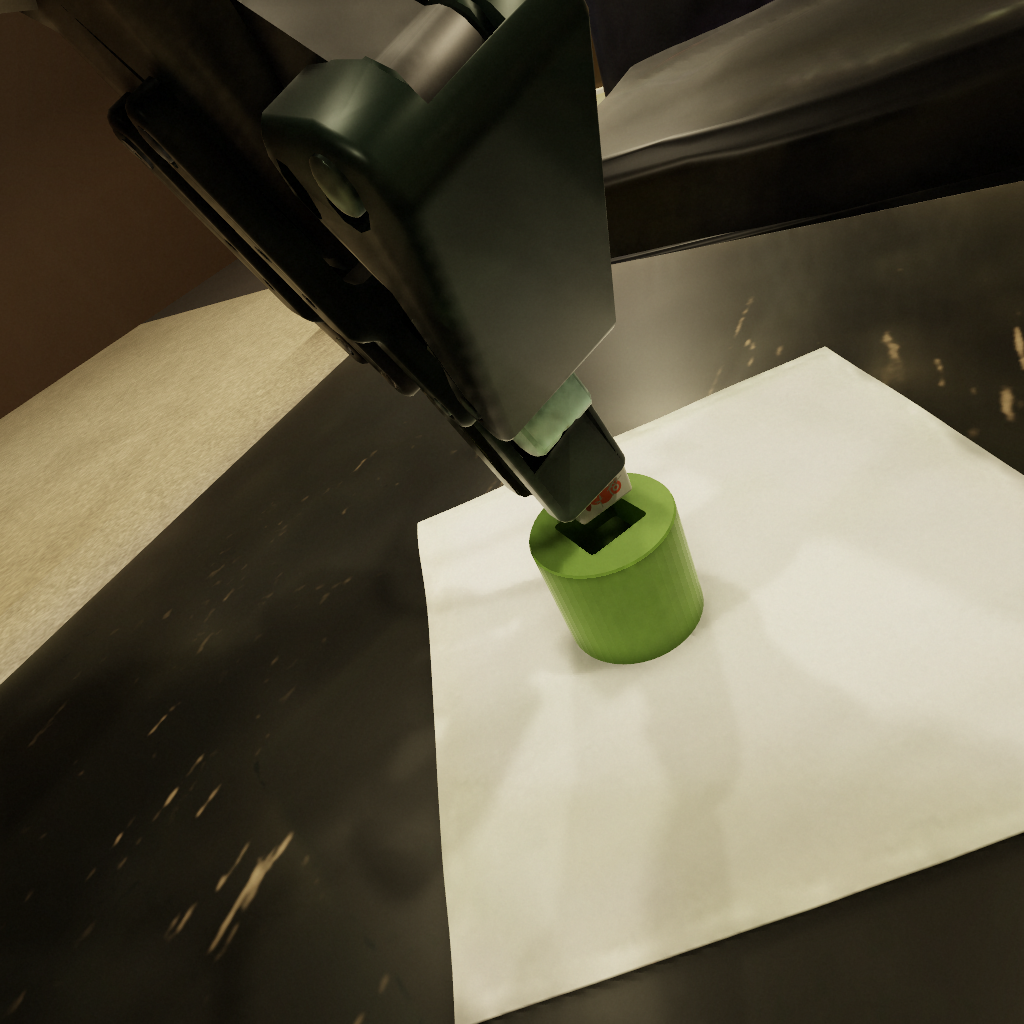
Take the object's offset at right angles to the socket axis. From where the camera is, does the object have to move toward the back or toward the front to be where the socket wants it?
front
